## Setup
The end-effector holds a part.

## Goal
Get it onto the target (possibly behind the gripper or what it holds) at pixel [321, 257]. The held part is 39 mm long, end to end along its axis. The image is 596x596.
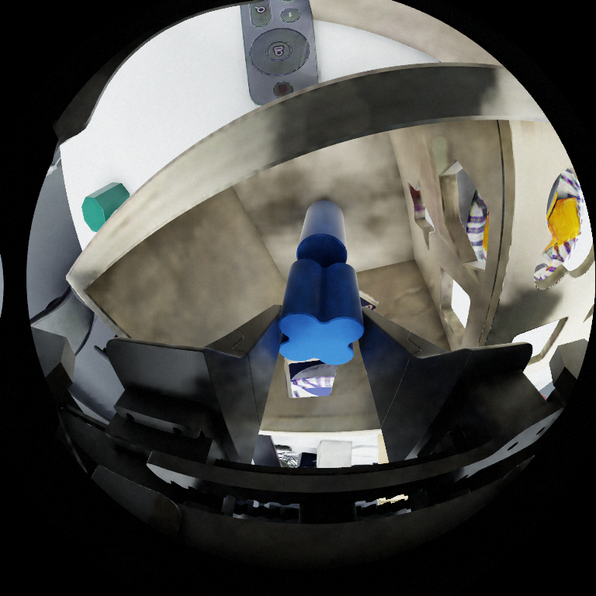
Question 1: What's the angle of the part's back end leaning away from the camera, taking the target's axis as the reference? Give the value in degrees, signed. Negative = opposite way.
0

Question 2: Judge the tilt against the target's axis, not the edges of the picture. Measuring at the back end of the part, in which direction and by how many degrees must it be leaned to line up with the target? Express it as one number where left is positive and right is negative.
+2°

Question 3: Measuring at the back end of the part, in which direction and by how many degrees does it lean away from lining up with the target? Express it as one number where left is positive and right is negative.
-2°

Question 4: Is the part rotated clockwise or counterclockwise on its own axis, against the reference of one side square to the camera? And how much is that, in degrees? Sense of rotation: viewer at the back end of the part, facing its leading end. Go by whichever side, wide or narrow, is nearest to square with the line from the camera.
clockwise, 6°

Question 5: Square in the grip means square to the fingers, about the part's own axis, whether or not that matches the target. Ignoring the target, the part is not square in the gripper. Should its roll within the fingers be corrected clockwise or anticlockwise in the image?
Anticlockwise

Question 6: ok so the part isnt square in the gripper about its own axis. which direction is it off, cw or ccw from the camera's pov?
cw

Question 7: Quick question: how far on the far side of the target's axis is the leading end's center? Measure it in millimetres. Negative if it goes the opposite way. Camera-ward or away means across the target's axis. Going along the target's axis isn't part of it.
14.0
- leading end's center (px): (321, 286)
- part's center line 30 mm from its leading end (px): (319, 327)
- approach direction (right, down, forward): [0.12, -0.68, 0.72]
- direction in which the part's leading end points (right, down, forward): [0.10, -0.68, 0.73]
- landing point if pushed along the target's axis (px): (321, 277)
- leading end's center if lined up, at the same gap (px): (321, 266)
